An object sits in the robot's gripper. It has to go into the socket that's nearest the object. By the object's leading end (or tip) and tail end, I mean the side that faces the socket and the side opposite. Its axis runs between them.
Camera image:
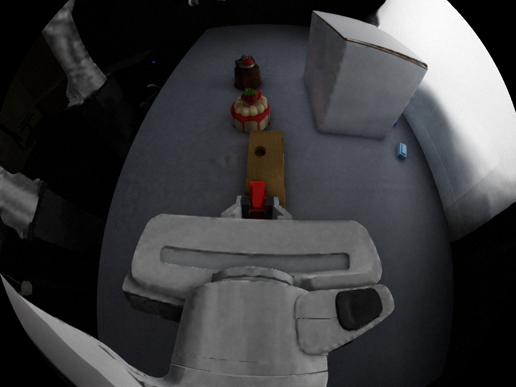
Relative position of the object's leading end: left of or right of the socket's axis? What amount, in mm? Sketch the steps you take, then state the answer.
Leading end at [257, 197], socket at [257, 199]
Gap along the axis ≈ 7.1 mm
Pushed straight in, it lands at [257, 199]
Its miss has a component of 0.1 px left
Scale that way ≈ 0.86 px/mm
Offset = 0.1 / 0.86 = 0.1 mm
Answer: 0.1 mm left

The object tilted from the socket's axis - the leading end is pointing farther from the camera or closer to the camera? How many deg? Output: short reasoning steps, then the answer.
Leading end at [257, 197]
10 mm back along its center line: [257, 195]
If it were straight, that would be at [257, 193]
The difference has a component of 1.9 px closer to the camera
At about 0.84 px/mm, that's 1.9 / 0.84 = 2.3 mm
Its tail end leans asin(2.3 / 10) = 13° that way, so its leading end points farther from the camera
Answer: 13 deg farther

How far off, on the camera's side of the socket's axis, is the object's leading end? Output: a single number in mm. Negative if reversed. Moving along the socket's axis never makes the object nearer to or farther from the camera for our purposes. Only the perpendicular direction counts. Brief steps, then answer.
Leading end at [257, 197], socket at [257, 199]
Gap along the axis ≈ 7.1 mm
Pushed straight in, it lands at [257, 199]
Its miss has a component of 0.3 px closer to the camera
Scale that way ≈ 0.79 px/mm
Offset = 0.3 / 0.79 = 0.4 mm
Answer: 0.4

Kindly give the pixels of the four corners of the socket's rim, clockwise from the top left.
[250, 186], [265, 186], [264, 212], [249, 212]

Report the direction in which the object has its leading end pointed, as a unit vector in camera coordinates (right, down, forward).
[0.01, 0.20, 0.98]

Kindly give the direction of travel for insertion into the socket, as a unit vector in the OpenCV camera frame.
[0.03, 0.42, 0.91]

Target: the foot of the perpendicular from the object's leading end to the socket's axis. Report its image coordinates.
[257, 196]
